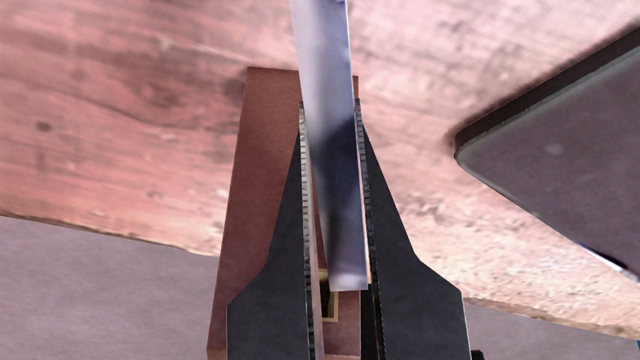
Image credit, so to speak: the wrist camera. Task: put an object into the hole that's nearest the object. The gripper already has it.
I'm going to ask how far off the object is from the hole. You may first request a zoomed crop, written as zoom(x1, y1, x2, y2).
zoom(230, 150, 440, 360)
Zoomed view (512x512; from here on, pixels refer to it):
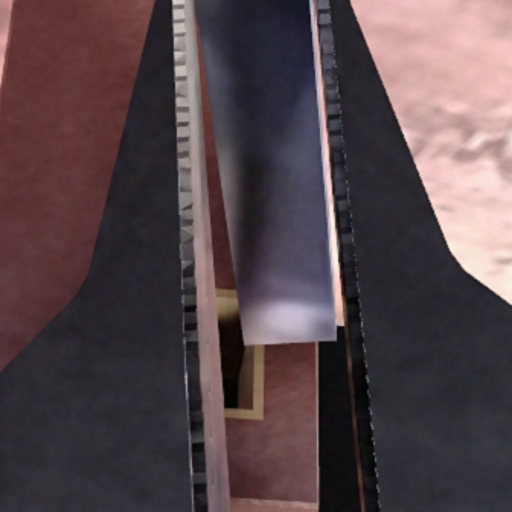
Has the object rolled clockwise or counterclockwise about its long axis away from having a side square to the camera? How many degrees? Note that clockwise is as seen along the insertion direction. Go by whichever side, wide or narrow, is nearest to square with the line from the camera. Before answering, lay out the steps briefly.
Across its leading end, its midline runs from [244, 309] to [335, 304]
Square to the camera, that would run from [244, 311] to [335, 302]
So it's rolled about 4° clockwise
So: clockwise, 4°
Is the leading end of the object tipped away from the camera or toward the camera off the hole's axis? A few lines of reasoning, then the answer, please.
Leading end at [289, 307]
30 mm back along its center line: [261, 51]
If it were straight, that would be at [340, 104]
The difference has a component of 44.2 px away from the camera
At about 10.54 px/mm, that's 44.2 / 10.54 = 4.2 mm
Its tail end leans asin(4.2 / 30) = 8° that way, so its leading end points toward the camera
So: toward
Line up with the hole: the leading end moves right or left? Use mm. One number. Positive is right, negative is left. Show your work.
Leading end at [289, 307], hole at [193, 349]
Gap along the axis ≈ 7.7 mm
Pushed straight in, it lands at [279, 348]
Its miss has a component of 84.6 px right
Scale that way ≈ 10.93 px/mm
Offset = 84.6 / 10.93 = 7.7 mm
So: -7.7
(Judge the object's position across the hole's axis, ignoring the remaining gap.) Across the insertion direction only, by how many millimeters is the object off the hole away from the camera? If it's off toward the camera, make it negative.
+1.9 mm
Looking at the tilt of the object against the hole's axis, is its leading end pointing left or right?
right
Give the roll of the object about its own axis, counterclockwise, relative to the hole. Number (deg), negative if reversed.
1
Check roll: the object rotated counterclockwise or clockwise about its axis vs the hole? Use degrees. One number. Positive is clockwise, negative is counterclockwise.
-1
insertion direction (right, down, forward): [-0.09, 0.61, 0.79]
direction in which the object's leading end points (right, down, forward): [0.10, 0.74, 0.67]
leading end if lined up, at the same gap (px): [199, 307]
